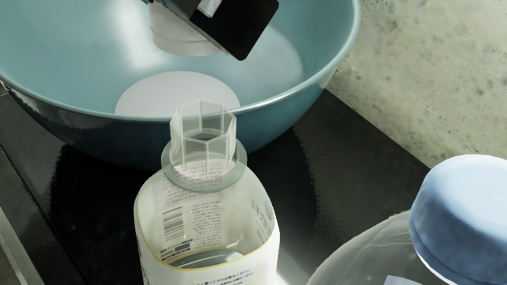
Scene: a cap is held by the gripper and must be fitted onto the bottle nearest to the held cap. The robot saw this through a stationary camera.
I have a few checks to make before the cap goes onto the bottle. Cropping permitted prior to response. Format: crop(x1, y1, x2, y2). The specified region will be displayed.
crop(100, 0, 290, 190)
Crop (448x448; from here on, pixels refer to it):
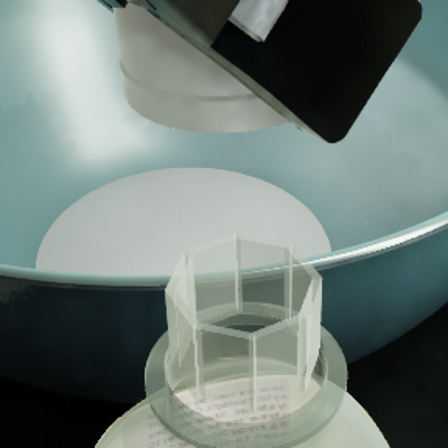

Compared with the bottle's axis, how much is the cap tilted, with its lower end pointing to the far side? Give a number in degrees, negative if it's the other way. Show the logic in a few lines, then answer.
Lower end at (233, 81)
10 mm back along its center line: (226, 10)
If it were straight, that would be at (232, 15)
The difference has a component of 5.6 px to the far side
At about 4.15 px/mm, that's 5.6 / 4.15 = 1.3 mm
Its tail end leans asin(1.3 / 10) = 7° that way, so its lower end points to the near side
So: -7

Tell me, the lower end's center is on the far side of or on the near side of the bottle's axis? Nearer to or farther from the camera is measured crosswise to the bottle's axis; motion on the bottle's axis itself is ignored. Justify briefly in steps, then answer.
Lower end at (233, 81), bottle at (244, 283)
Gap along the axis ≈ 35.4 mm
Pushed straight on, it lands at (237, 275)
Its miss has a component of 8.2 px to the far side
Scale that way ≈ 4.45 px/mm
Offset = 8.2 / 4.45 = 1.8 mm
So: Far side

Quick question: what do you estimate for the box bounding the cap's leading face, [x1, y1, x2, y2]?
[124, 34, 342, 134]

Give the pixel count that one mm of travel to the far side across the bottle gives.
4.5

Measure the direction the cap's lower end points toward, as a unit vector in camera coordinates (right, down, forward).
[0.03, 0.79, 0.61]

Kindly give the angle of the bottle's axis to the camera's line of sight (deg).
47°
